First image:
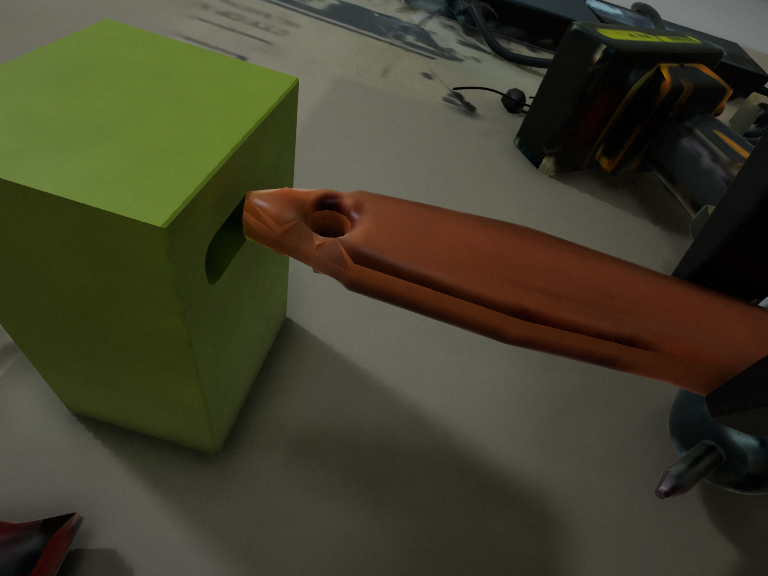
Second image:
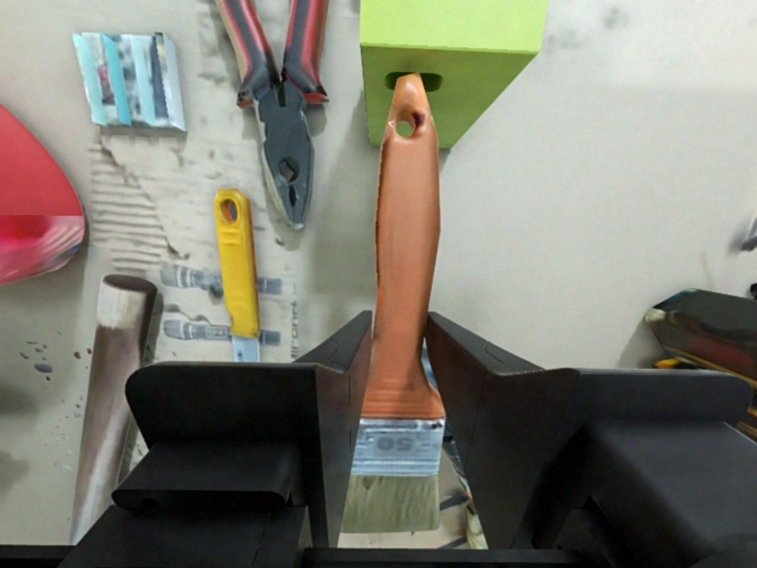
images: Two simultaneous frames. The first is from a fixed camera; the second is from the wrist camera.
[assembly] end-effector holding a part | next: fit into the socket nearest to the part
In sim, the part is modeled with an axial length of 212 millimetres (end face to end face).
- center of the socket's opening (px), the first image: (232, 236)
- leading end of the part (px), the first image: (242, 204)
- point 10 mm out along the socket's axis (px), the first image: (277, 250)
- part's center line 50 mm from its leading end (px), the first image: (492, 279)
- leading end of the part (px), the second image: (412, 75)
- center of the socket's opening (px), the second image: (413, 82)
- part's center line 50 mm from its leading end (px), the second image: (404, 218)
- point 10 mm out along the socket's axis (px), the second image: (411, 110)
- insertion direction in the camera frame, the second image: [0.04, -0.97, -0.22]
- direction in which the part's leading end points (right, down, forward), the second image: [0.04, -0.98, -0.21]
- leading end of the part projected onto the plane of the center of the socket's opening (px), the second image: (413, 63)
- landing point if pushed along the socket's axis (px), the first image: (225, 199)
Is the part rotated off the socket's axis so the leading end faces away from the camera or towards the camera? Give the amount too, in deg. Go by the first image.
0°
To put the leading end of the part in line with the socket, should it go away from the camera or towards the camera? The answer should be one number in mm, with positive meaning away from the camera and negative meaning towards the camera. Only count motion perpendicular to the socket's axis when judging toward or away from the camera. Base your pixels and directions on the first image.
+8.9
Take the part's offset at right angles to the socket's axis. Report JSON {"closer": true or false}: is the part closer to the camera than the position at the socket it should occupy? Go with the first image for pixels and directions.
{"closer": true}
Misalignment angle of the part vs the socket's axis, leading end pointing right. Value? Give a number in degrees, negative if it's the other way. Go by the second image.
0
